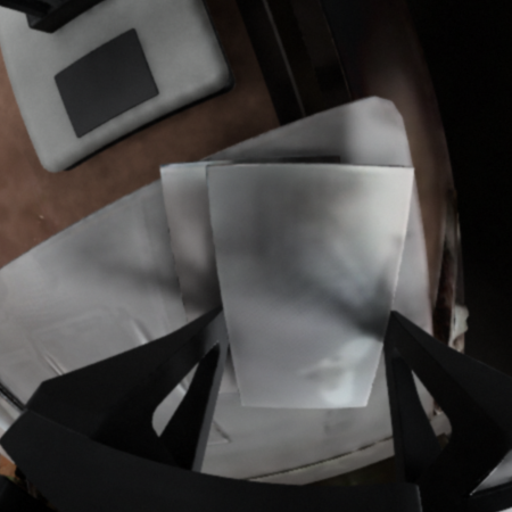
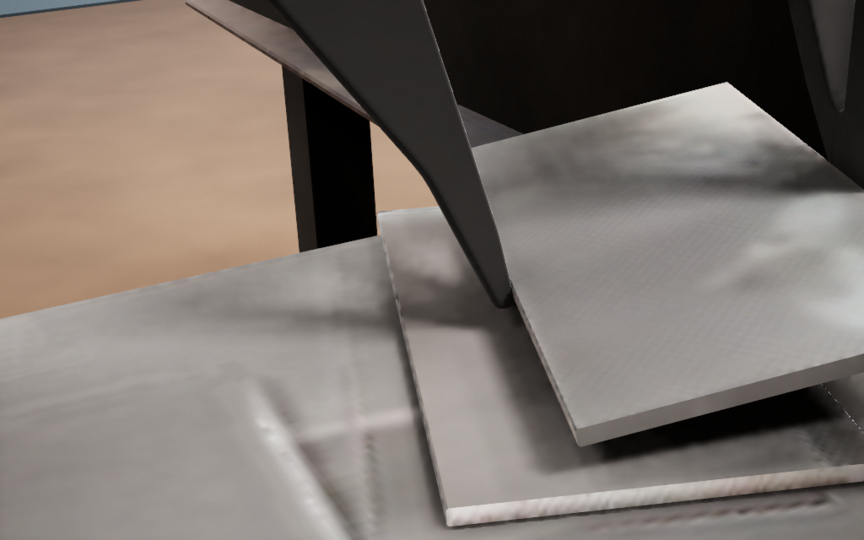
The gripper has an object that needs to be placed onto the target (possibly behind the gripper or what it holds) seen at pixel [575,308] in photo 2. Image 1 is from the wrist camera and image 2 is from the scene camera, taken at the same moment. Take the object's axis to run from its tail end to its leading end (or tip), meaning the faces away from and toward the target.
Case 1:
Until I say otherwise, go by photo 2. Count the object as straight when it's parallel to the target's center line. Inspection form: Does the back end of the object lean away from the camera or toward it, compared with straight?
The back end leans 4° toward the camera.
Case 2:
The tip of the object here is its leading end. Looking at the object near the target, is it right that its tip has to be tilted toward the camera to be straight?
Yes
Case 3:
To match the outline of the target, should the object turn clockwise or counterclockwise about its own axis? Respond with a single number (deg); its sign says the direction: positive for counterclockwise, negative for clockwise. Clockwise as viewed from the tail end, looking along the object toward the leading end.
0
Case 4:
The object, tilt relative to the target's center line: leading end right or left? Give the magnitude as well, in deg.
10 deg right
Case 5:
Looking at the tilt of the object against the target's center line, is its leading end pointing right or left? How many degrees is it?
10 deg right
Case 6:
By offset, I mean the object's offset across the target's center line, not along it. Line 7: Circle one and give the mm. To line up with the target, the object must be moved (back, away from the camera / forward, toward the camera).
Forward, toward the camera, 5.1 mm
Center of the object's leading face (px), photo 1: (307, 318)
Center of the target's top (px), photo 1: (258, 303)
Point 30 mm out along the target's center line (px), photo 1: (265, 358)
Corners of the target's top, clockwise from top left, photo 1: (158, 164), (341, 155), (324, 383), (206, 393)
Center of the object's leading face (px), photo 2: (672, 228)
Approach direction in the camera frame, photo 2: [0.05, 0.92, 0.39]
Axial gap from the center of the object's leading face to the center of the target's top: 1.31 cm
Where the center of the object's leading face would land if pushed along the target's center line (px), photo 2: (670, 297)
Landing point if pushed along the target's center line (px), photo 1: (301, 298)
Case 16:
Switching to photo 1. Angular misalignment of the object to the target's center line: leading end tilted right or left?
Right
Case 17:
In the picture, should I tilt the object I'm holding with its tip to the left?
Yes
